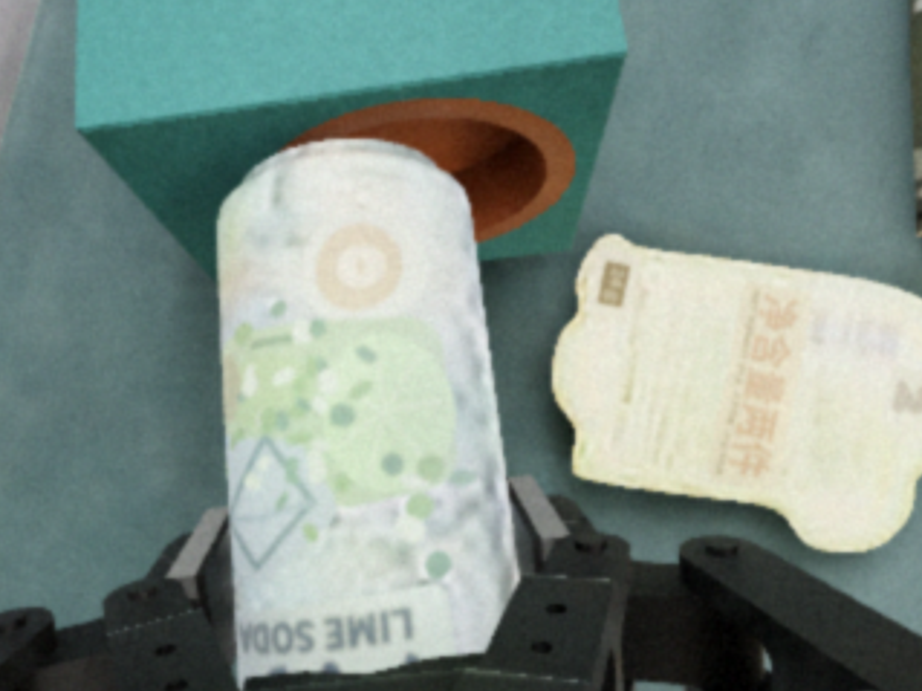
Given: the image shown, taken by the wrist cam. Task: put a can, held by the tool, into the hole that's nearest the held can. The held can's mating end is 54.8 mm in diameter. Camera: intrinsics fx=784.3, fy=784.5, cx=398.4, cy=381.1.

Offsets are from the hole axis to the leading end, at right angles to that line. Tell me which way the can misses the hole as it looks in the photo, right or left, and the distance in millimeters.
Left, 17 millimeters
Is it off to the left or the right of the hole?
left
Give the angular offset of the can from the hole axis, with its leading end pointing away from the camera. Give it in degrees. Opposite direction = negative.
-1
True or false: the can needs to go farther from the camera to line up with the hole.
True
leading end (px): (342, 190)
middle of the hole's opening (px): (417, 191)
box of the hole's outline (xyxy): [287, 117, 547, 246]
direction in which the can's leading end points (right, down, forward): [-0.10, -0.97, 0.24]
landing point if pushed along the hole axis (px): (341, 175)
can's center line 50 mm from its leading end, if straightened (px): (359, 410)
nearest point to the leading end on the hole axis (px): (418, 206)
